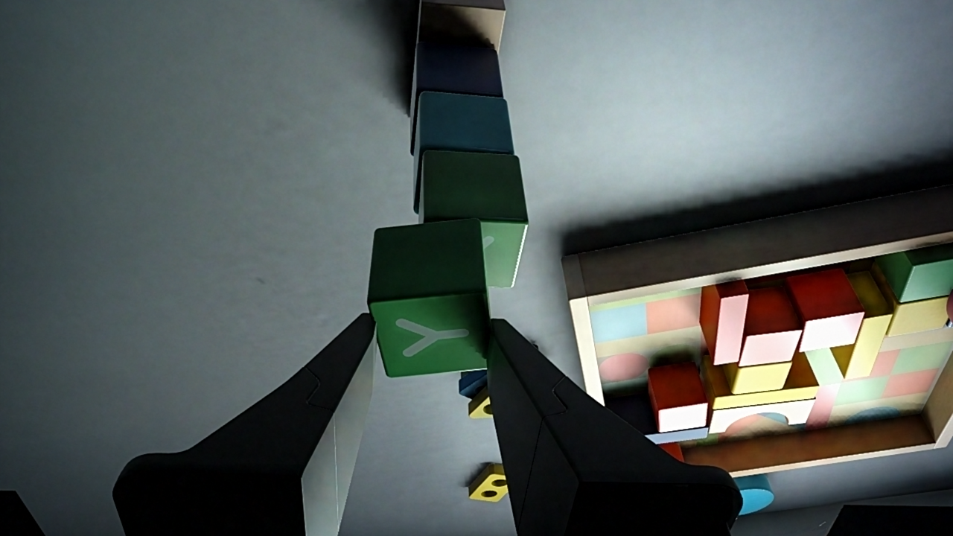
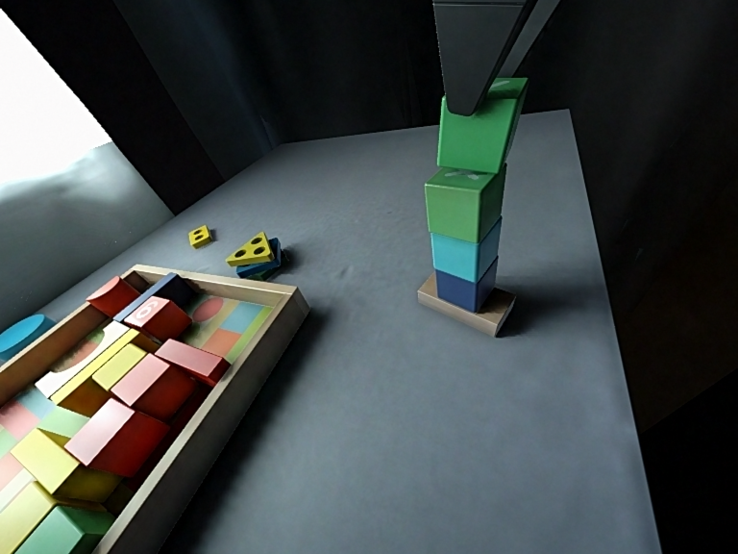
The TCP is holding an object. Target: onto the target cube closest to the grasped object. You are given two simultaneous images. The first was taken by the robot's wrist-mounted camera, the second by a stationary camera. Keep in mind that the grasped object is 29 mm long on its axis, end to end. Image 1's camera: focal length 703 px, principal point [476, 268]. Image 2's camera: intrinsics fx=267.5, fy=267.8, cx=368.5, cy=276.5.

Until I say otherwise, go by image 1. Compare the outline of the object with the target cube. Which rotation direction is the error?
Counterclockwise

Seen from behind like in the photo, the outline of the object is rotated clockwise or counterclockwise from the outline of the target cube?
counterclockwise

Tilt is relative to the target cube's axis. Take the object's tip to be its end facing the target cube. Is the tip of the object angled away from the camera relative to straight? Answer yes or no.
yes

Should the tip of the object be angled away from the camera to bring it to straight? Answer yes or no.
no

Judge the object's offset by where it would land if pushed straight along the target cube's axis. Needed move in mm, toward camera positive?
-1 mm

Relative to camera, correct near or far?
Far

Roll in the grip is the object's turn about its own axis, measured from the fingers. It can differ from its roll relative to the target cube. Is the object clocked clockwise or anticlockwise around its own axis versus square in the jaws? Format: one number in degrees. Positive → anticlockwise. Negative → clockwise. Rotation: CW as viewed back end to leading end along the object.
11

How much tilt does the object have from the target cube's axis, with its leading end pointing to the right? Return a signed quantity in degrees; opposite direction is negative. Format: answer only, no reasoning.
0

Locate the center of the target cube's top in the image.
[471, 255]

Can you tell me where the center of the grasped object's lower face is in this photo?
[433, 262]

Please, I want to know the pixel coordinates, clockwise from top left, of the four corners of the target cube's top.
[423, 217], [530, 221], [514, 290], [418, 287]

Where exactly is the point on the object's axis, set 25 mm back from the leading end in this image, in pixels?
[433, 325]

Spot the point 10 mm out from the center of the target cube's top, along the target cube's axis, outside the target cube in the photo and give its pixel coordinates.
[473, 282]

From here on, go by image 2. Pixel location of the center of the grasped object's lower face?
[474, 157]

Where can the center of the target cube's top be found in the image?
[465, 172]

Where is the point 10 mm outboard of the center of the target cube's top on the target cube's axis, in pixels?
[465, 151]

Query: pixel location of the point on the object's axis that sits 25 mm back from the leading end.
[484, 98]

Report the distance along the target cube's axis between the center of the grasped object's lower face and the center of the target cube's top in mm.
3 mm

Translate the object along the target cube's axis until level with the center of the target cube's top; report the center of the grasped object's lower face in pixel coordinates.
[474, 162]

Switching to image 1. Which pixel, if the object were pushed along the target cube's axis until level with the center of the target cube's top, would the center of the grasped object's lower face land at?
[433, 255]

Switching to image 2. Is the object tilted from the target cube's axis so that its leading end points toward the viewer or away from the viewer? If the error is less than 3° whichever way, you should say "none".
none

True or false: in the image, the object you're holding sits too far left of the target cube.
False

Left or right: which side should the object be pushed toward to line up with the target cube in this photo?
left

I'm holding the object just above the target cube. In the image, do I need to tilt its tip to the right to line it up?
Yes
